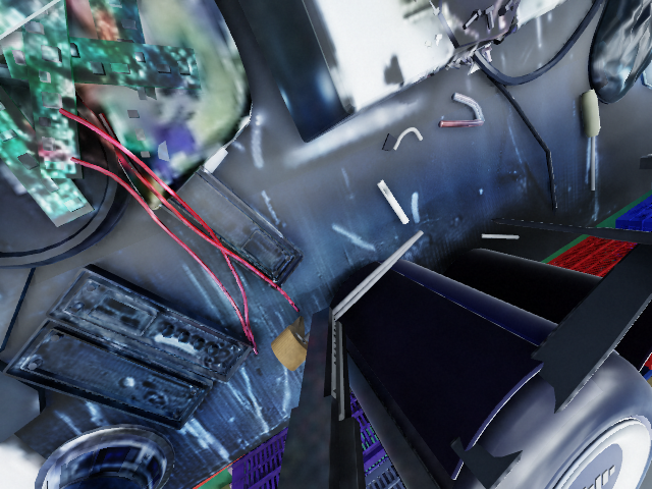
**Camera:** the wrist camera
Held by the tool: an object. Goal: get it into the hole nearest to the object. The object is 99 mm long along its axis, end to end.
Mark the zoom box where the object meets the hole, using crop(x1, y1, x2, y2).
crop(280, 270, 390, 380)
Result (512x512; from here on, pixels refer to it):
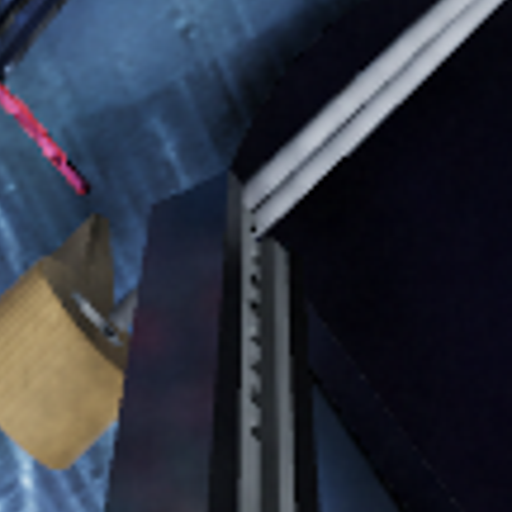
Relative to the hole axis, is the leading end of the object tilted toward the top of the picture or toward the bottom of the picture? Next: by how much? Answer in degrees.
1° up
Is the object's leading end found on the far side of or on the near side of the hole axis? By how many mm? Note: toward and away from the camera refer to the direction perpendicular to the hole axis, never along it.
Unclear from this view: probably between 7.0 mm to the near side and 5.0 mm to the far side. A closer look or another angle would help.
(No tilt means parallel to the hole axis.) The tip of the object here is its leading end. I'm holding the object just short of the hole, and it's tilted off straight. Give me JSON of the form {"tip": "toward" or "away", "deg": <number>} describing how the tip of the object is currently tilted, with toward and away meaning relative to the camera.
{"tip": "away", "deg": 4}
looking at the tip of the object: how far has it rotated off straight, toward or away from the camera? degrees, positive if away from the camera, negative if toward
+4°
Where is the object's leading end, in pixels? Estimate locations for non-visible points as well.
[124, 329]
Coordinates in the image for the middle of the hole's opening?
[96, 319]
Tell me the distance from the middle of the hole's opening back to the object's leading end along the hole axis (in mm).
1.4
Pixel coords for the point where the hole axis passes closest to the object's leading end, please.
[104, 311]
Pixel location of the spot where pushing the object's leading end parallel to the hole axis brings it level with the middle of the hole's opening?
[117, 337]
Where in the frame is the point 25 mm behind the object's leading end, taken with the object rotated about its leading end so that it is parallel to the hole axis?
[259, 196]
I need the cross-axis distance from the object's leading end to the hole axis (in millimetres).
4.1
